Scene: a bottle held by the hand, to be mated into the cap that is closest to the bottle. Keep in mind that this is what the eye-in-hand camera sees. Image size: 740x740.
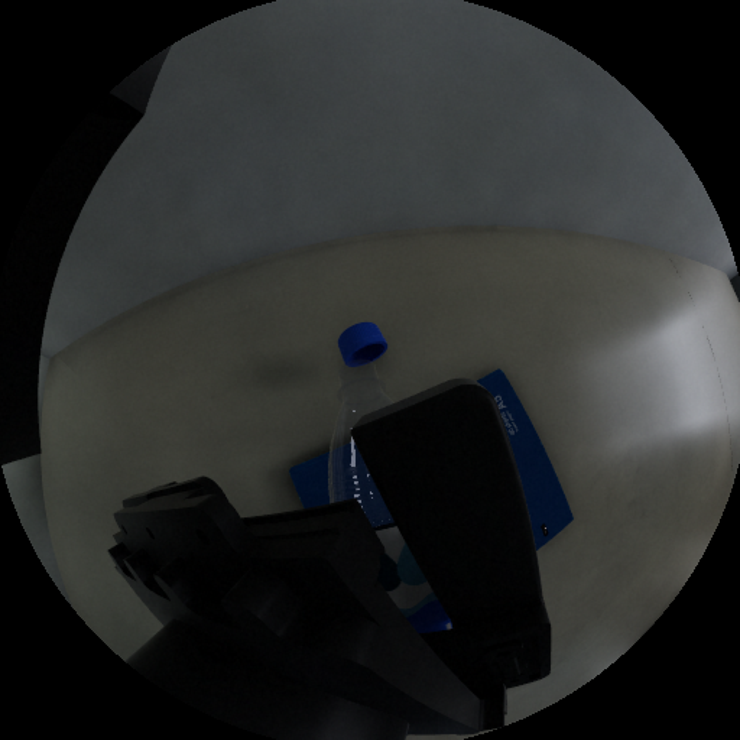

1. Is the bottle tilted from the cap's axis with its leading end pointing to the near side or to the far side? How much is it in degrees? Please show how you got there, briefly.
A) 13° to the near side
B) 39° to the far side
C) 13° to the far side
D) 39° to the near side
If it were straight, the bottle would be seen about 69° from end-on
It's seen about 56° from end-on
Its rear end leans 69 - 56 = 13° to the near side, so its leading end points to the far side
Final answer: C
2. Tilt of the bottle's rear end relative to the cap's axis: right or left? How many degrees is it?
Left, 8°
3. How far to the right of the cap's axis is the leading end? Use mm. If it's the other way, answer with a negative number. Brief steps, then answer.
Leading end at [356, 370], cap at [366, 354]
Gap along the axis ≈ 7.2 mm
Pushed straight in, it lands at [352, 361]
Its miss has a component of 15.5 px left
Scale that way ≈ 1.48 px/mm
Offset = 15.5 / 1.48 = 10.5 mm
Final answer: -10.5
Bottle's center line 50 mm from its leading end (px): [373, 440]
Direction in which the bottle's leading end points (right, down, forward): [-0.22, -0.81, 0.55]
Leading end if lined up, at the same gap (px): [370, 363]
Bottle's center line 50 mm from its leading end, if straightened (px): [387, 440]
